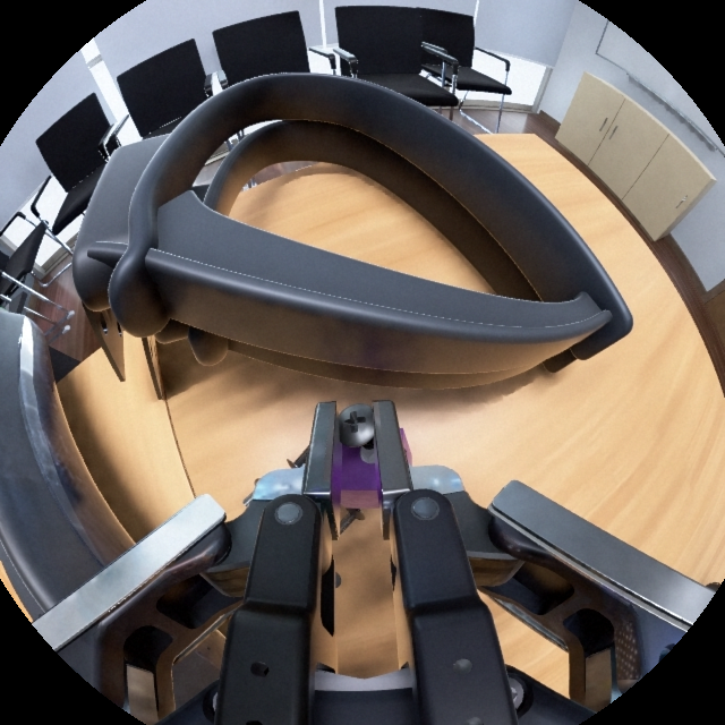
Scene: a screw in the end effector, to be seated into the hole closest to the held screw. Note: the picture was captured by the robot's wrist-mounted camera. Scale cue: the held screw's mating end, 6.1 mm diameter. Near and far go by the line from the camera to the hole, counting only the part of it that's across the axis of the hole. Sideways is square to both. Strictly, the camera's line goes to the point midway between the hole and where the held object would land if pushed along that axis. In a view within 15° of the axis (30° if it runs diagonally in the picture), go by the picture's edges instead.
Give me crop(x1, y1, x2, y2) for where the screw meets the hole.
crop(310, 390, 450, 530)
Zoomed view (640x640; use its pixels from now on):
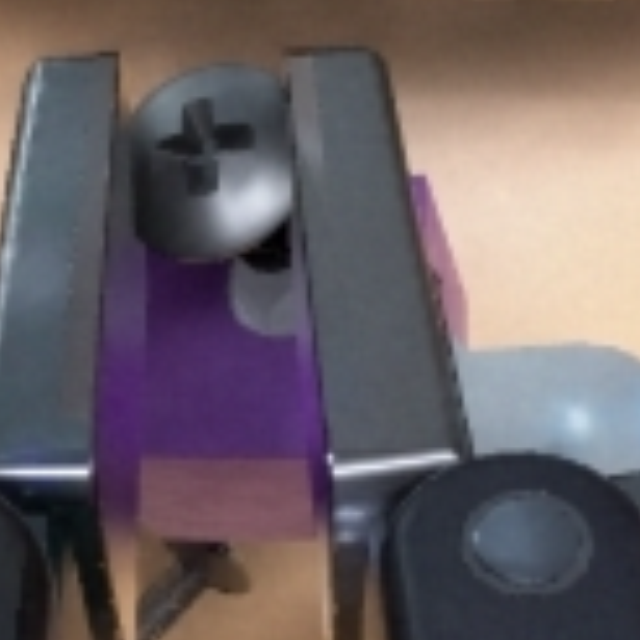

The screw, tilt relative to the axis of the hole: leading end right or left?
right

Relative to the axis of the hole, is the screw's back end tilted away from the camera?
no

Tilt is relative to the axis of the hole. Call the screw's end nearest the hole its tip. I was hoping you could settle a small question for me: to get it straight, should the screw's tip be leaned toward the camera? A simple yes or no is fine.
Yes

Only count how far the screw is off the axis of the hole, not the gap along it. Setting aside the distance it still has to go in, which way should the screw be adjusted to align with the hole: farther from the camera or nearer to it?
Farther

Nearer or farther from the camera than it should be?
nearer

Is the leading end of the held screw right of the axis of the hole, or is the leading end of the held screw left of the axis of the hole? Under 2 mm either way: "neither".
neither

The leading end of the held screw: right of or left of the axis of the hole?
right

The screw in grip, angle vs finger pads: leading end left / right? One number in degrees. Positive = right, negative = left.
17

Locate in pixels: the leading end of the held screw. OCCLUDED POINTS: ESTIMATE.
(279, 242)

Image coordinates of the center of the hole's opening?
(288, 280)

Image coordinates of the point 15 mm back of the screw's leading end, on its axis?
(216, 165)

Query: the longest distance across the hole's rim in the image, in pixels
116 px

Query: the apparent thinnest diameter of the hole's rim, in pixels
98 px

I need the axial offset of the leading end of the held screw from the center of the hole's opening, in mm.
18.0 mm

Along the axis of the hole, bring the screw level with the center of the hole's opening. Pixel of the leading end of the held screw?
(330, 333)
